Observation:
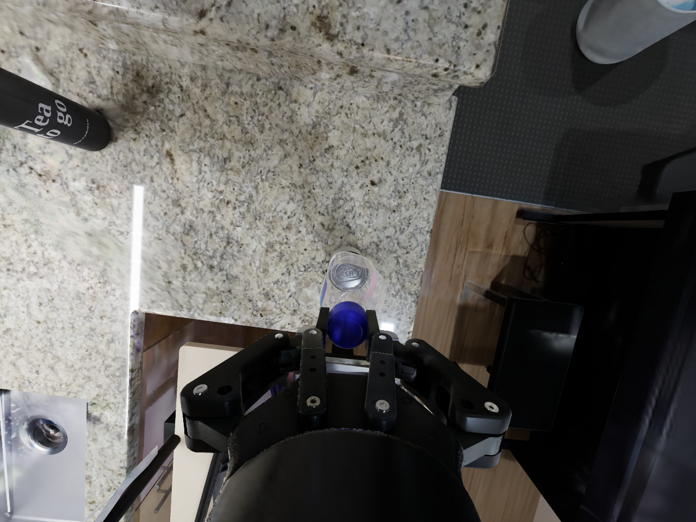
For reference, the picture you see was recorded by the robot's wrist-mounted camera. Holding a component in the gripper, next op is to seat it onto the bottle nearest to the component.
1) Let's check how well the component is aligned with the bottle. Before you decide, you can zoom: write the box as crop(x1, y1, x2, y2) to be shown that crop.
crop(280, 270, 380, 370)
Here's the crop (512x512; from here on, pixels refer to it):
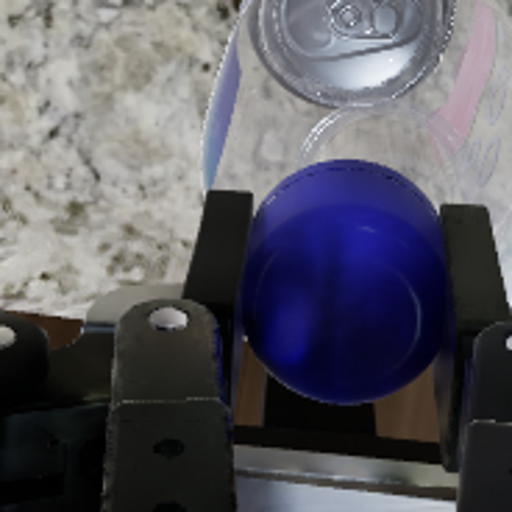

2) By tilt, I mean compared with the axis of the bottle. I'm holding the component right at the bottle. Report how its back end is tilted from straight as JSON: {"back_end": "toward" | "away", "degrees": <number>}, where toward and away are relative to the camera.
{"back_end": "away", "degrees": 3}

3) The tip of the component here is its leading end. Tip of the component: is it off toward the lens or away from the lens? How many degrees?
Toward the lens, 3°

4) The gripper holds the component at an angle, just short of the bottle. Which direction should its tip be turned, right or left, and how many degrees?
Left, 2 degrees

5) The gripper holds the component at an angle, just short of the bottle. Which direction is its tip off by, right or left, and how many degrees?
Right, 2 degrees

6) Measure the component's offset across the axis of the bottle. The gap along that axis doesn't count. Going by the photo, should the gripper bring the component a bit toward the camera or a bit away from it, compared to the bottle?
A bit away from the camera, 1 mm.

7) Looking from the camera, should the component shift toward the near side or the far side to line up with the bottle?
Far side

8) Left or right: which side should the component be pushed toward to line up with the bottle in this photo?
right

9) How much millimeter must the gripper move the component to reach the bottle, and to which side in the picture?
7 mm to the right

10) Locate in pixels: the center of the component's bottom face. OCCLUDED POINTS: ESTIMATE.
[346, 253]

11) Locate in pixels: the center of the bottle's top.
[389, 230]

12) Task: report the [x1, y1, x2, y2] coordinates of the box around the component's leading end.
[246, 158, 447, 346]

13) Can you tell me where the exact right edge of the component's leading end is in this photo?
[447, 244]

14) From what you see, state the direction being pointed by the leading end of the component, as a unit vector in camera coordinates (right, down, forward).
[0.01, -0.20, 0.98]

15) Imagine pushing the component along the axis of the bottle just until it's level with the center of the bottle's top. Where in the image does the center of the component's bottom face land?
[345, 230]

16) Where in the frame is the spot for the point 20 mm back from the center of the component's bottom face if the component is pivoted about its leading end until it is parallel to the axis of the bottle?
[349, 309]
